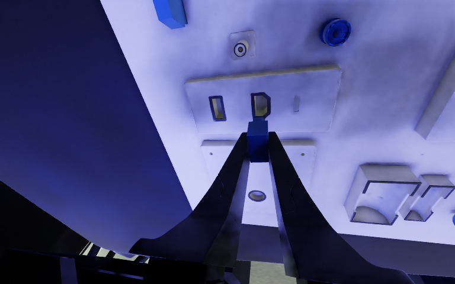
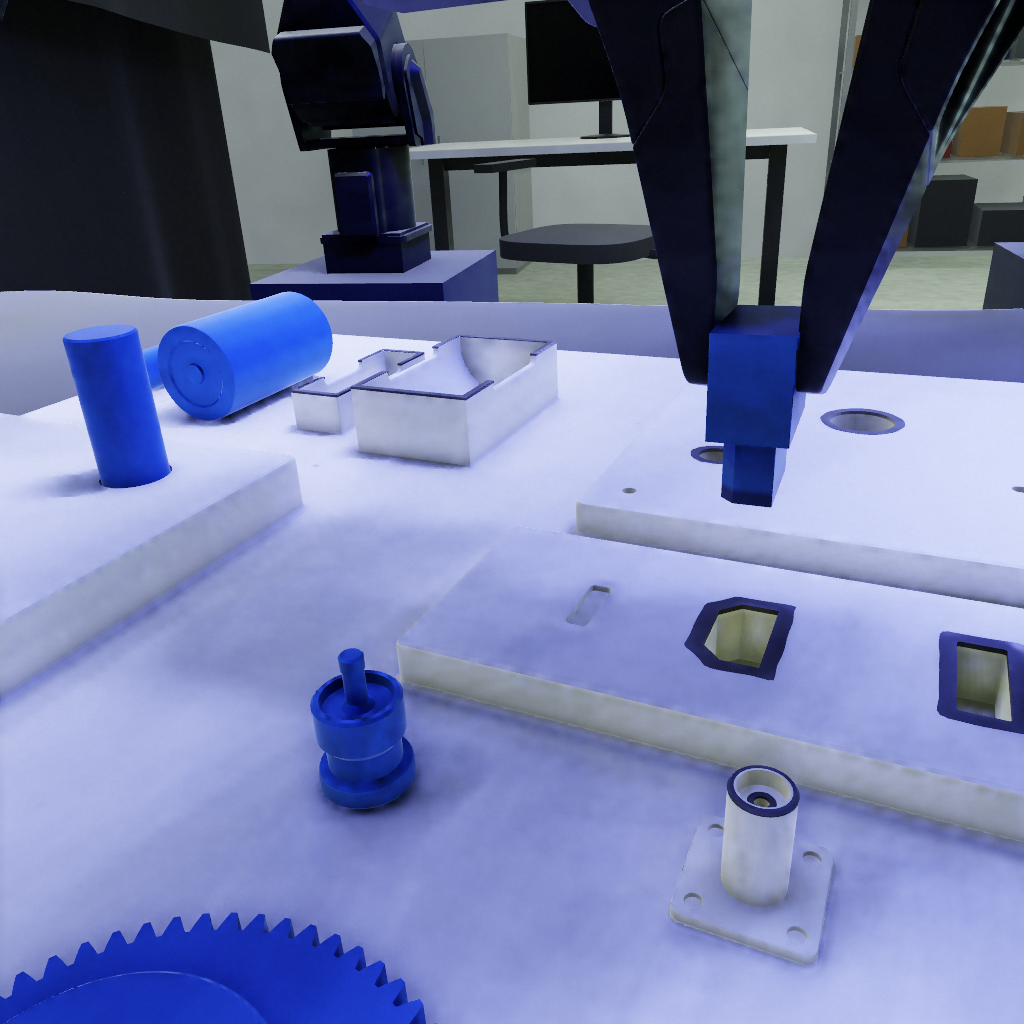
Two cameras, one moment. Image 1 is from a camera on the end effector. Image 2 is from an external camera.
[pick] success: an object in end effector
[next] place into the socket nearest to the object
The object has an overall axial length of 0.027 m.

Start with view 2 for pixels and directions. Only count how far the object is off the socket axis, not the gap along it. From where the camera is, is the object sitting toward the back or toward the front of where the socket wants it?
back
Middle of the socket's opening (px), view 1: (260, 106)
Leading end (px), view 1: (259, 126)
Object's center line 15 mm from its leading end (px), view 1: (259, 138)
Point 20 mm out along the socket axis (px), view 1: (259, 118)
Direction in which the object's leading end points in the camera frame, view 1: [0.17, -0.60, 0.78]
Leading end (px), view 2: (753, 485)
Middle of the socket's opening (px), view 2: (739, 632)
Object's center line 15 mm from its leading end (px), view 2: (759, 394)
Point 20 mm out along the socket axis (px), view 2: (747, 527)
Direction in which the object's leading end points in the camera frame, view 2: [0.05, 0.91, 0.41]
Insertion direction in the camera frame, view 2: [0.05, 0.90, 0.42]
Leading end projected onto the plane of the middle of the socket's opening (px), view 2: (742, 623)
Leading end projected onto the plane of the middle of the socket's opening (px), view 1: (261, 109)
